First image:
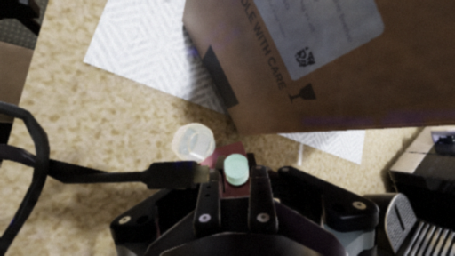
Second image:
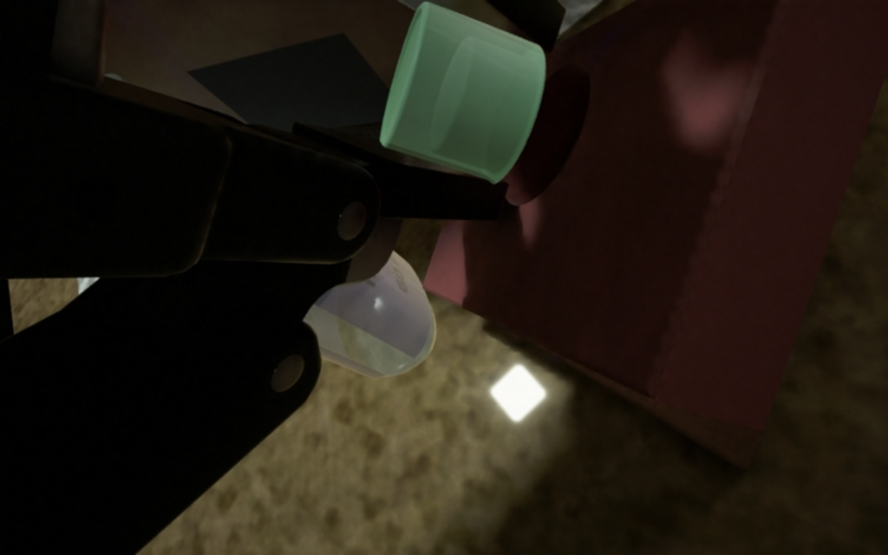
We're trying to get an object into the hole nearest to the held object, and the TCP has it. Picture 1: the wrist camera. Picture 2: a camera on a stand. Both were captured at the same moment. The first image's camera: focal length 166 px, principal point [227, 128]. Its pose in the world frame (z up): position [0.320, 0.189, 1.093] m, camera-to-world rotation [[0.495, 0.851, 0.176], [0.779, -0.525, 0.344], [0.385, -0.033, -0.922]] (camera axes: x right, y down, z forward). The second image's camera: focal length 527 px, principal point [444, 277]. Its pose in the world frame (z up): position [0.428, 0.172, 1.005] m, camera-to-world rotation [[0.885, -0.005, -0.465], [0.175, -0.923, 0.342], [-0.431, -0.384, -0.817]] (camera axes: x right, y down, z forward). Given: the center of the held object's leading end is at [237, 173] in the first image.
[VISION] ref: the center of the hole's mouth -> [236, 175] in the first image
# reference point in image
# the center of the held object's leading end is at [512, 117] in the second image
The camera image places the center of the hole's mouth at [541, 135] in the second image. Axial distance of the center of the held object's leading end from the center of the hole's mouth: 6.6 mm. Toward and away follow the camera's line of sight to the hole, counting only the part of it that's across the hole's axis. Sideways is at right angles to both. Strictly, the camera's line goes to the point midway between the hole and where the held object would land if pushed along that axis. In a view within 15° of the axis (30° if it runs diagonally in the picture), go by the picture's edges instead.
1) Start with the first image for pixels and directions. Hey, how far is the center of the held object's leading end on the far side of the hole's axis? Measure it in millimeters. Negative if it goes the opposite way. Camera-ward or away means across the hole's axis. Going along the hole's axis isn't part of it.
-0.2

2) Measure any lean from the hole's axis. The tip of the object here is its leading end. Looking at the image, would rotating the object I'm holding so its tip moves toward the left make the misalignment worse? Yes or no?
No

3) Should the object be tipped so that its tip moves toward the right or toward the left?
Its tip should move toward the left.
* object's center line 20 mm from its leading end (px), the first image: [235, 165]
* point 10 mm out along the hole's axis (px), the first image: [236, 172]
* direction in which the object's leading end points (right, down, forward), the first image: [0.10, 0.60, 0.79]
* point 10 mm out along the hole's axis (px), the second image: [493, 113]
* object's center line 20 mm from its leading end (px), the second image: [402, 79]
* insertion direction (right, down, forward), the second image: [0.89, 0.30, 0.34]
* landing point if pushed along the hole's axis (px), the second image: [543, 132]
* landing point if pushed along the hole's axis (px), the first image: [236, 175]
